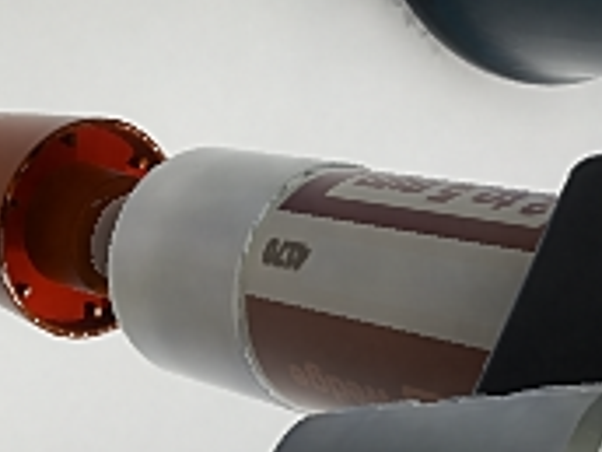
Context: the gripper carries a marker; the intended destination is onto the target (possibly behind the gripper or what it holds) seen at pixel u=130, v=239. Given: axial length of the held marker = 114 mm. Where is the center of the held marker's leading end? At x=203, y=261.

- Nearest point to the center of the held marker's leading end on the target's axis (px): x=206, y=261
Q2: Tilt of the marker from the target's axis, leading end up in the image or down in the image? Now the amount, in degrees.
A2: 2° down
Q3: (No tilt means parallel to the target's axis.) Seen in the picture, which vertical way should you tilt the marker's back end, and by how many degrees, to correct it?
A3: Down, 2°
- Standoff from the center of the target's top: 10.3 mm
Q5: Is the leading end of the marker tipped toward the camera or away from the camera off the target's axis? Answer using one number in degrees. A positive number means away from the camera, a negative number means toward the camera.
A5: 4
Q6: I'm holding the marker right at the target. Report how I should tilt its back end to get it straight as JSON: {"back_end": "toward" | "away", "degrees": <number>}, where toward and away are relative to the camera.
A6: {"back_end": "away", "degrees": 4}
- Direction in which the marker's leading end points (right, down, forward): [-0.57, -0.03, 0.82]
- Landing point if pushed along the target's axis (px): x=127, y=239
